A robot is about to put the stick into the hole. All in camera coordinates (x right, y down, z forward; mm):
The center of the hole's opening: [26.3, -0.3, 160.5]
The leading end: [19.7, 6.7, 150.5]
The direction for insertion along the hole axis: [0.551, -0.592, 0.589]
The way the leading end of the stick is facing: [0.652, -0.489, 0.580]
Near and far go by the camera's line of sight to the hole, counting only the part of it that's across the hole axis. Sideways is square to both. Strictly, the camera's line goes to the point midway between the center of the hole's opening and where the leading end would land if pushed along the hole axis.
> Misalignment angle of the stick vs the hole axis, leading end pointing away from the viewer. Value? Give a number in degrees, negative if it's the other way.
1

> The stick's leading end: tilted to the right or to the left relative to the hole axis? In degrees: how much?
Right, 8°

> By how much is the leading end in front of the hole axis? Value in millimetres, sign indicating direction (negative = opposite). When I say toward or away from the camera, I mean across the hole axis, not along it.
2.4
